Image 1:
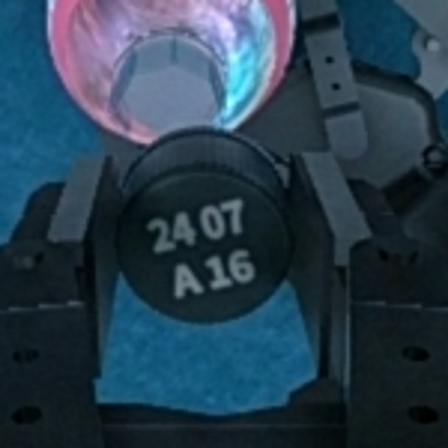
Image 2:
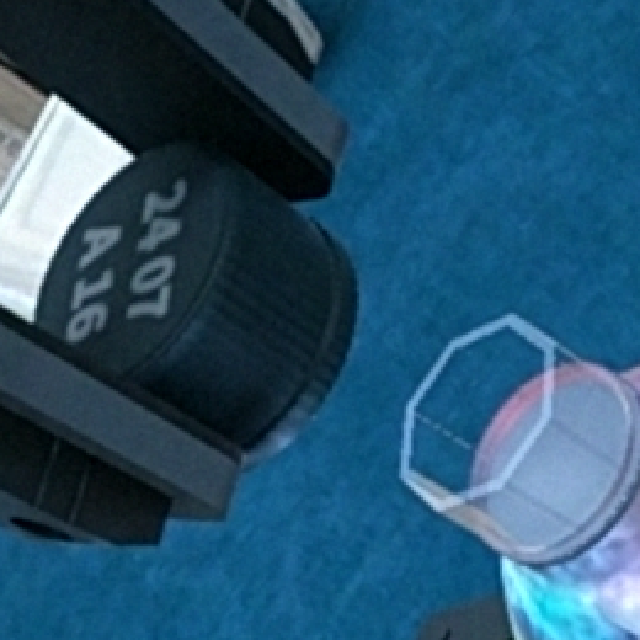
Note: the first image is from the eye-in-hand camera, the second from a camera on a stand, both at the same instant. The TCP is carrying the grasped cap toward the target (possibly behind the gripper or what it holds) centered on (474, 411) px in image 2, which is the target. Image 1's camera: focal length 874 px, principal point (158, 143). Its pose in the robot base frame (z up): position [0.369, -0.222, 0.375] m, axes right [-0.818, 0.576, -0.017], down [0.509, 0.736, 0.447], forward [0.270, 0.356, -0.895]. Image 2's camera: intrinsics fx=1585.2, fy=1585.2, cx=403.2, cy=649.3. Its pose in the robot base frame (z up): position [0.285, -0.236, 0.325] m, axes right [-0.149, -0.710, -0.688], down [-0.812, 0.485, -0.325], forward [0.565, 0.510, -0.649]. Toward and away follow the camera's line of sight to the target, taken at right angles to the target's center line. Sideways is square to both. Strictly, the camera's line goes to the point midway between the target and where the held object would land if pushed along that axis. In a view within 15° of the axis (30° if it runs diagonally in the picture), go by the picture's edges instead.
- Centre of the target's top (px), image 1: (168, 115)
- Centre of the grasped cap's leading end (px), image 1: (202, 204)
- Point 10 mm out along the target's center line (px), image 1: (168, 135)
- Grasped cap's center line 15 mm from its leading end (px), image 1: (204, 240)
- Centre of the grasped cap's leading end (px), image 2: (249, 352)
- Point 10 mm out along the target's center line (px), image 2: (417, 375)
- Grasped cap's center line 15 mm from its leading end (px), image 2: (150, 284)
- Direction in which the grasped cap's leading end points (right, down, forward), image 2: [0.60, 0.33, 0.73]
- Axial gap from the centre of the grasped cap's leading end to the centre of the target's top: 30.0 mm
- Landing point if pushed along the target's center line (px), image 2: (434, 462)
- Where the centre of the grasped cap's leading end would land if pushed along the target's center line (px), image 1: (198, 133)

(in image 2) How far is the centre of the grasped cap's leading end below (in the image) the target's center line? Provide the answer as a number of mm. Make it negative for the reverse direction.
7.7

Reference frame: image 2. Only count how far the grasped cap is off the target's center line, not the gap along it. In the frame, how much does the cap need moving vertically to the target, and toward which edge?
7.7 mm, toward the top edge

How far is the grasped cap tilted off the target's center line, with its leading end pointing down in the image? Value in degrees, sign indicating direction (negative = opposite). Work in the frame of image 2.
3.2

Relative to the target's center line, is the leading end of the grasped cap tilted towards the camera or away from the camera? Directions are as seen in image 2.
Away

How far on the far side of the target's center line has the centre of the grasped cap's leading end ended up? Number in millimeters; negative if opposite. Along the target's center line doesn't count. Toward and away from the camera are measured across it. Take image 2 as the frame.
1.5

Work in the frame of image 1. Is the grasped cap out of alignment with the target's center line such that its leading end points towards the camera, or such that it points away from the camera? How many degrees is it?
Away, 6.6°

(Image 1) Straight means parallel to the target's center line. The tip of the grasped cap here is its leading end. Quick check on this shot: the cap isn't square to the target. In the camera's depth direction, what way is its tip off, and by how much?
Away from the camera, 6.6°
